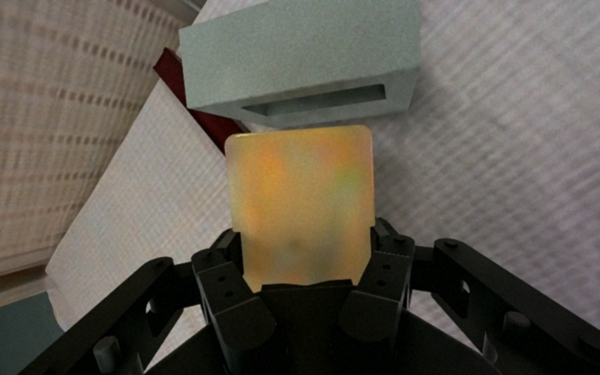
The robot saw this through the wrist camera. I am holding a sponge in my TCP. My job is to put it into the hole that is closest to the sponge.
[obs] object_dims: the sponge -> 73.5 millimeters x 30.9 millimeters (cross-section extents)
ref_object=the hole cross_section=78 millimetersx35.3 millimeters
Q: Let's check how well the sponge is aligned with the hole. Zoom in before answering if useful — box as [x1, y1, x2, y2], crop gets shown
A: [120, 0, 440, 320]
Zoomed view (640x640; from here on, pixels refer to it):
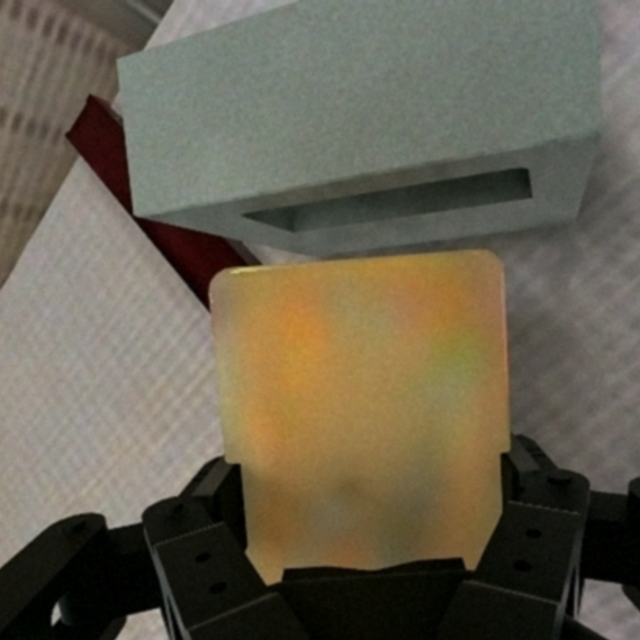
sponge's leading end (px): (355, 263)
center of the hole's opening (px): (387, 206)
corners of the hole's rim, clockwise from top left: (236, 214), (528, 165), (532, 198), (294, 232)
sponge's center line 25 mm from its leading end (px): (362, 355)
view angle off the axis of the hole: 78°
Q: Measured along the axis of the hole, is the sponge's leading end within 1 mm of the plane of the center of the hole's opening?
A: no
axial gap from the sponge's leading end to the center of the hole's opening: 16.7 mm
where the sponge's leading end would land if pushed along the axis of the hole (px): (351, 200)
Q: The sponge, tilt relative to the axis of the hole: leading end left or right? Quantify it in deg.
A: 0°
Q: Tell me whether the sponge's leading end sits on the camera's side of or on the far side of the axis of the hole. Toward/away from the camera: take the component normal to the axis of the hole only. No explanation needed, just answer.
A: camera's side
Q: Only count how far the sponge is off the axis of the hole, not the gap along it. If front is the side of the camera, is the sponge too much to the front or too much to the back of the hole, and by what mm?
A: Too much to the front, 9.9 mm.
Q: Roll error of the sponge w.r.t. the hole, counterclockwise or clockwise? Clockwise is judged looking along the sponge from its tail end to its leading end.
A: clockwise
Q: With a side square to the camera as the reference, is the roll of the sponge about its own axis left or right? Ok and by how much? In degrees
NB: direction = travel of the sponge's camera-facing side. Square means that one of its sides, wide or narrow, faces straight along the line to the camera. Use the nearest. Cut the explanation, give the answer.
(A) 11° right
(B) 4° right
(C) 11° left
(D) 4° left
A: D
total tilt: 1°
